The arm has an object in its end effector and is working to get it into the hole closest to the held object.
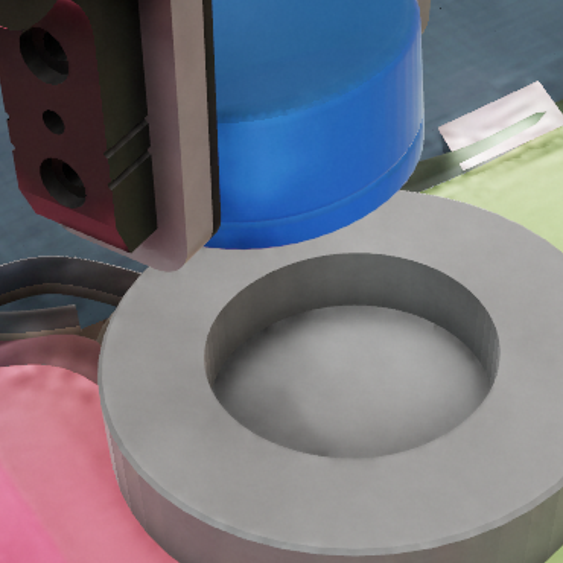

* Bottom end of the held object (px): [259, 155]
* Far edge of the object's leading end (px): [260, 67]
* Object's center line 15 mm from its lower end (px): [249, 51]
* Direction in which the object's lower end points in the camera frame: [0.22, 0.67, 0.71]
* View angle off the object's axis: 55°
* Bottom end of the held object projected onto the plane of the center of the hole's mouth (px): [270, 377]

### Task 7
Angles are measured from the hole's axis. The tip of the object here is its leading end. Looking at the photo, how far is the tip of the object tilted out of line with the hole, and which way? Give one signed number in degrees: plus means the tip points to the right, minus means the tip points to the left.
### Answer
2°

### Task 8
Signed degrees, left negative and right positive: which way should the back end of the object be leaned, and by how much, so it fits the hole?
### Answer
+2°

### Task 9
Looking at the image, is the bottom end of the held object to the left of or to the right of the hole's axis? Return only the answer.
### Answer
Left

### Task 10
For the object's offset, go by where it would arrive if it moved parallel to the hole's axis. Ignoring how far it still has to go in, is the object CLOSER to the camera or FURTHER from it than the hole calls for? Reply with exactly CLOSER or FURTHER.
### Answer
CLOSER

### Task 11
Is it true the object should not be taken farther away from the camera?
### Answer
No

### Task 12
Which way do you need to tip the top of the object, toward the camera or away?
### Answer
toward

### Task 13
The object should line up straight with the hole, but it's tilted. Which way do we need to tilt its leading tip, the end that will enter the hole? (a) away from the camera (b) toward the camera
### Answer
a
